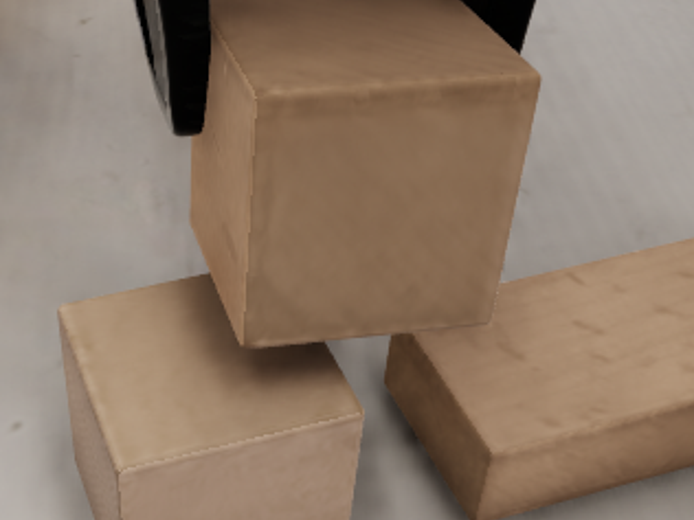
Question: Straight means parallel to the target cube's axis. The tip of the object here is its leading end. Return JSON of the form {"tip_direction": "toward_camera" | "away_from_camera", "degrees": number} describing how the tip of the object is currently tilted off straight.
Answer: {"tip_direction": "toward_camera", "degrees": 9}

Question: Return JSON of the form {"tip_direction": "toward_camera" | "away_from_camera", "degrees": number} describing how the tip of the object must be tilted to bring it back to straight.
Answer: {"tip_direction": "away_from_camera", "degrees": 9}

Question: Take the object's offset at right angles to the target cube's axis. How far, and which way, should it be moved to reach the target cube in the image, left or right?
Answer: 14.9 mm left

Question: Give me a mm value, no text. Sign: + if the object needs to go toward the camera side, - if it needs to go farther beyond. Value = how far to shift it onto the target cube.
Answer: 10.3

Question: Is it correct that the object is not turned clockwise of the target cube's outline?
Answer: No
